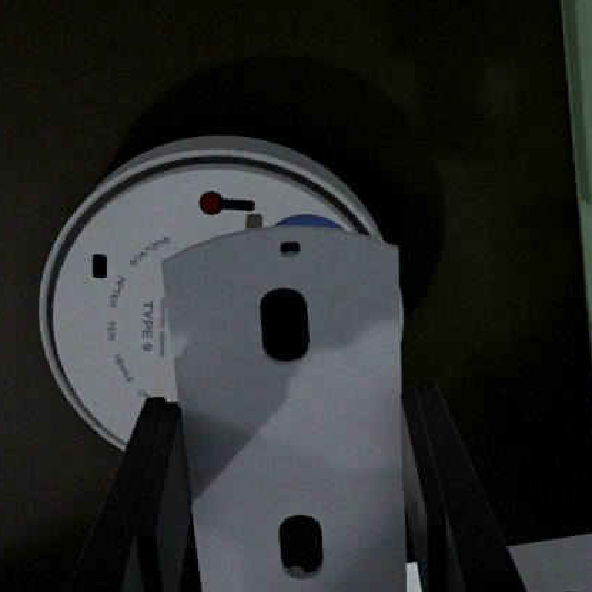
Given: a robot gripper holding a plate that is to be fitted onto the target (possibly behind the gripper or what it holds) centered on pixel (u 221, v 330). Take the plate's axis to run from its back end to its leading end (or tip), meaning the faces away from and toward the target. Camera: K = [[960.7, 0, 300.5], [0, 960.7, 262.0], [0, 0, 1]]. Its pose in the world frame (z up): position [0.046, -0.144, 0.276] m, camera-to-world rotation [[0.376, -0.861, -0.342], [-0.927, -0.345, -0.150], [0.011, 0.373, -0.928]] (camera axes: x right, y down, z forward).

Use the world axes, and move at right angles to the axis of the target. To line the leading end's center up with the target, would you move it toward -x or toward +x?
-x
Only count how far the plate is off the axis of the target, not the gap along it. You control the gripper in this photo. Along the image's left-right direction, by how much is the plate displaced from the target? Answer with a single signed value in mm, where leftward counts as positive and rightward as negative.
-18.5 mm
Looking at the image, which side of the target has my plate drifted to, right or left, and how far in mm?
Right, 18.5 mm
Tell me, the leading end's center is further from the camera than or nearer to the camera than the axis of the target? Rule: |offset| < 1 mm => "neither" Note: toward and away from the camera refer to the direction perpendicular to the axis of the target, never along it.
nearer
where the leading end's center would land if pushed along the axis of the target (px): (292, 280)
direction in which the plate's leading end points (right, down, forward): [-0.01, -0.38, 0.93]
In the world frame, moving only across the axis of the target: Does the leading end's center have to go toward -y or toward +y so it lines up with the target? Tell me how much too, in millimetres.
12.8 mm +y
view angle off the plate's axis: 32°
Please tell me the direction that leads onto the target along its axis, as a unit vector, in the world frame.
[0.00, 0.00, -1.00]
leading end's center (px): (293, 427)
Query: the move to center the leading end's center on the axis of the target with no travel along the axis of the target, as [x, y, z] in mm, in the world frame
[-21.3, 12.8, 0.0]
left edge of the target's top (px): (51, 317)
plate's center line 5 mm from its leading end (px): (293, 441)
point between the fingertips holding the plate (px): (294, 442)
